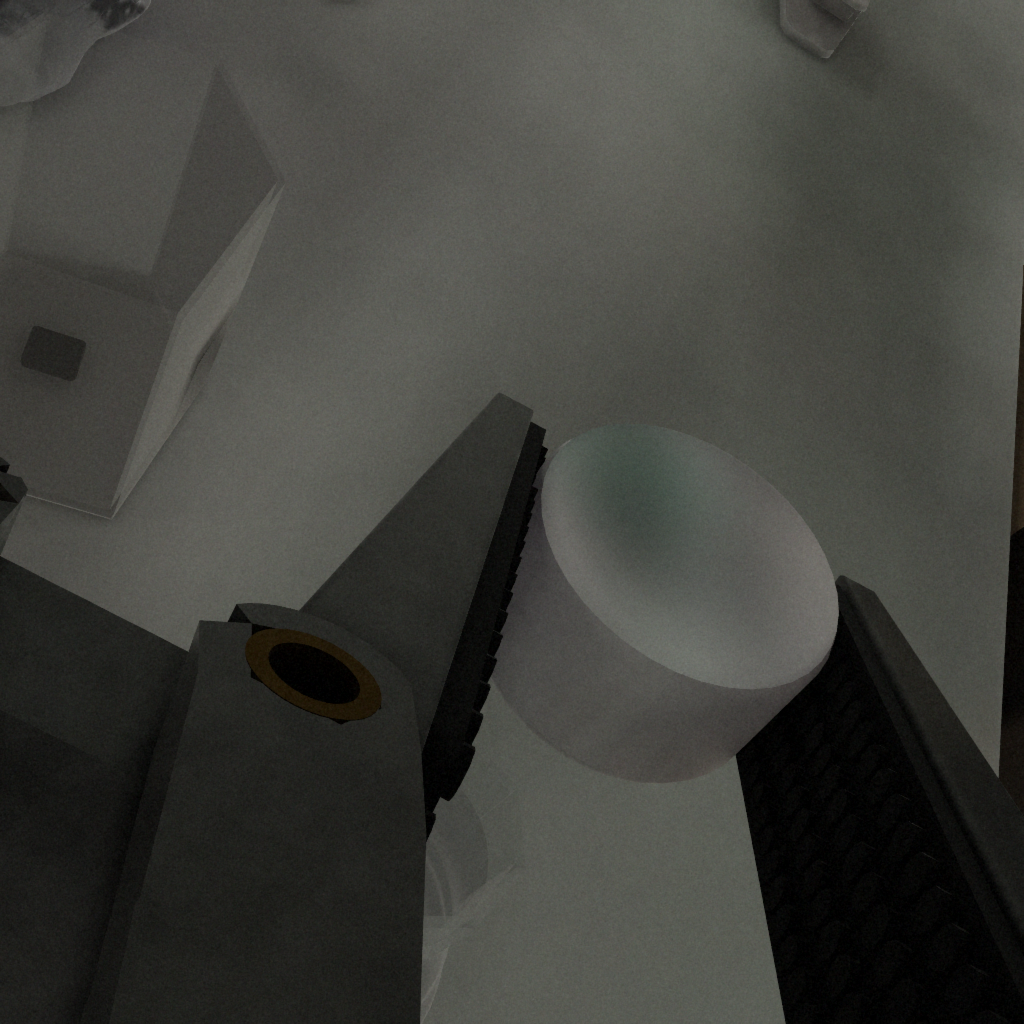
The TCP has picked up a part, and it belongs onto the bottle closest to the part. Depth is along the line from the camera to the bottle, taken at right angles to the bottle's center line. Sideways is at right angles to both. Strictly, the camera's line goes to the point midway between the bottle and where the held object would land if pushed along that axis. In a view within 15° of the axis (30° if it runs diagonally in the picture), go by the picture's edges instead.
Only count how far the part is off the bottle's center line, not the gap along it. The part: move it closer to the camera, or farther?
Closer
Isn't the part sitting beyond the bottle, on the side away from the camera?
Yes
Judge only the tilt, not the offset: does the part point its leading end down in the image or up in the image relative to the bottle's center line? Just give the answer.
Down
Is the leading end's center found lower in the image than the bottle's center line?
No
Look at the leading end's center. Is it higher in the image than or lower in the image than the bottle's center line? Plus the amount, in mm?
0.8 mm higher
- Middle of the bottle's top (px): (427, 821)
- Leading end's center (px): (611, 650)
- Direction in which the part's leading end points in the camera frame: [-0.38, 0.63, 0.68]
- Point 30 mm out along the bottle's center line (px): (533, 729)
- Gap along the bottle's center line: 37.3 mm
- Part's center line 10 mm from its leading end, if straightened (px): (660, 607)
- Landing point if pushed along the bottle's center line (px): (471, 775)
